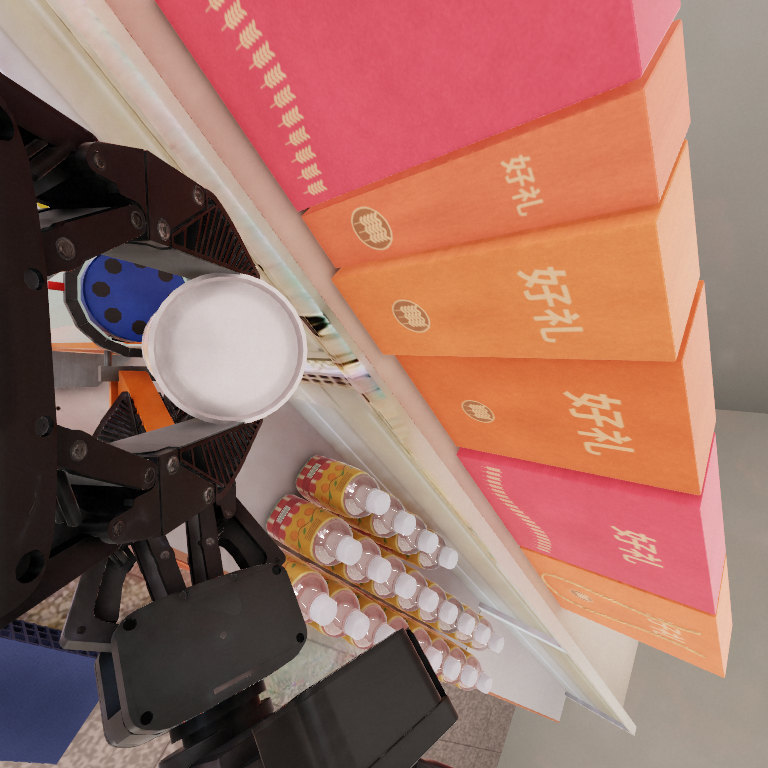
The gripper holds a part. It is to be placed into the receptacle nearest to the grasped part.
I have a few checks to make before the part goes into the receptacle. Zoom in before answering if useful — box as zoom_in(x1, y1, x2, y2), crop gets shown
zoom_in(0, 90, 420, 510)
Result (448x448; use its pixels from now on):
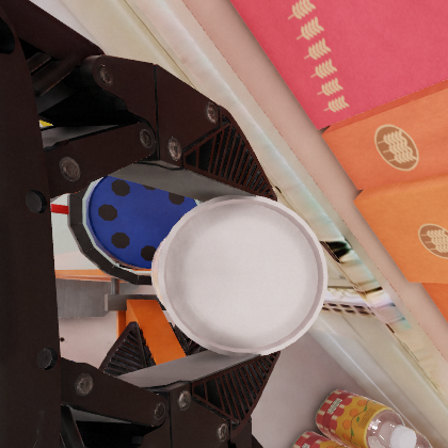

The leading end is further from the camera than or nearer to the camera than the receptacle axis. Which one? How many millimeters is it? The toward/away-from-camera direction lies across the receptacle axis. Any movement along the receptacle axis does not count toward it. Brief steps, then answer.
Leading end at [211, 274], receptacle at [151, 219]
Gap along the axis ≈ 31.0 mm
Pushed straight in, it lands at [191, 274]
Its miss has a component of 28.7 px further from the camera
Scale that way ≈ 1.75 px/mm
Offset = 28.7 / 1.75 = 16.4 mm
=> 16.4 mm further

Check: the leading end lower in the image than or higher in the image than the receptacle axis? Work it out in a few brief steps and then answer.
Leading end at [211, 274], receptacle at [151, 219]
Gap along the axis ≈ 31.0 mm
Pushed straight in, it lands at [191, 274]
Its miss has a component of 59.5 px toward the bottom of the picture
Scale that way ≈ 1.69 px/mm
Offset = 59.5 / 1.69 = 35.2 mm
=> lower

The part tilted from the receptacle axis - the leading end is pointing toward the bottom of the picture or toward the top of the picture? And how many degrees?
2° down

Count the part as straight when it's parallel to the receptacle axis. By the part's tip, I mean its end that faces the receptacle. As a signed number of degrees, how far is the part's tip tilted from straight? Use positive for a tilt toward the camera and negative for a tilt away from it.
-14°

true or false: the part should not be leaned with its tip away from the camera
true
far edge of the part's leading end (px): [264, 266]
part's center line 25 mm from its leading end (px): [218, 275]
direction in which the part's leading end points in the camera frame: [-0.51, -0.08, 0.85]
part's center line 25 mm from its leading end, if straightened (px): [230, 274]
